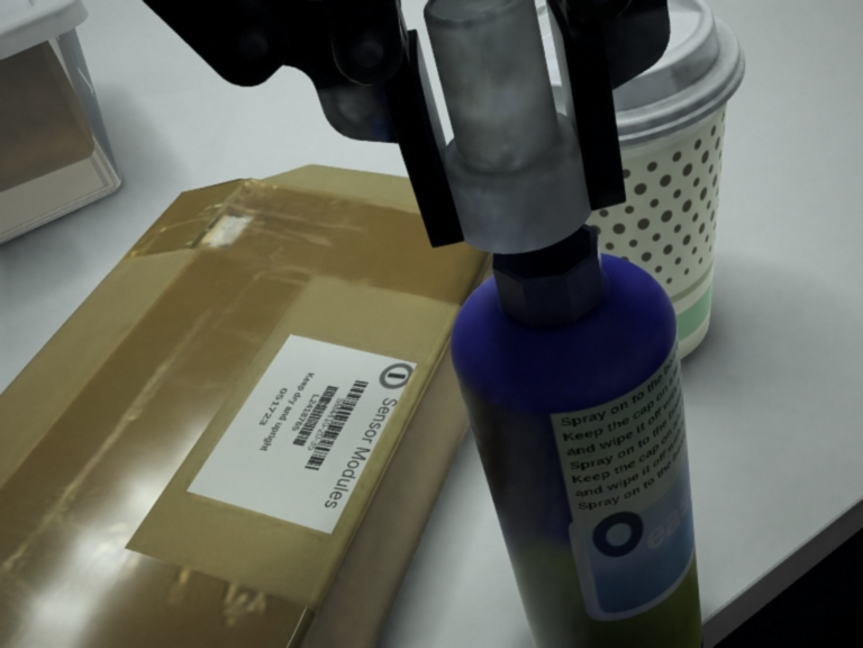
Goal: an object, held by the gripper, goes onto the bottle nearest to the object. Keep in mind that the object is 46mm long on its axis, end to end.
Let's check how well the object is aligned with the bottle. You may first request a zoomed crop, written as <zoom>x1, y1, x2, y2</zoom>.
<zoom>350, 0, 770, 420</zoom>
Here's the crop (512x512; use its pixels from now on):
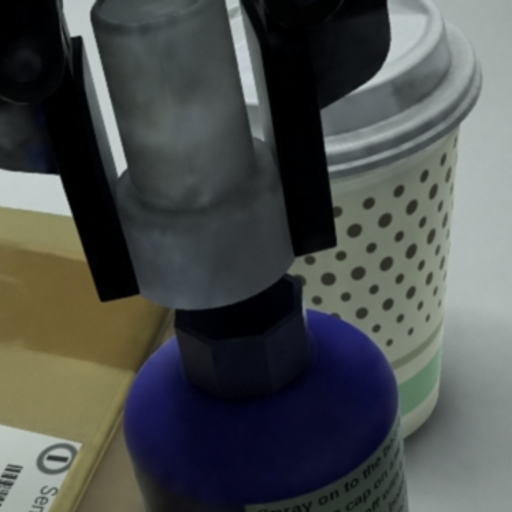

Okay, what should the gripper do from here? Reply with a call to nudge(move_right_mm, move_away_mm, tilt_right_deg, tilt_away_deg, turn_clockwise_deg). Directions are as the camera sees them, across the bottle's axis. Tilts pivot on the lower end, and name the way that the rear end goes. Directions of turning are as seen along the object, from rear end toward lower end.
nudge(2.5, 1.0, 1, 1, 0)
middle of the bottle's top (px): (237, 303)
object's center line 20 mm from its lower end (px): (189, 151)
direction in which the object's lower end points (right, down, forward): [0.24, 0.73, 0.64]
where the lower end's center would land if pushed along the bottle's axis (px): (223, 309)
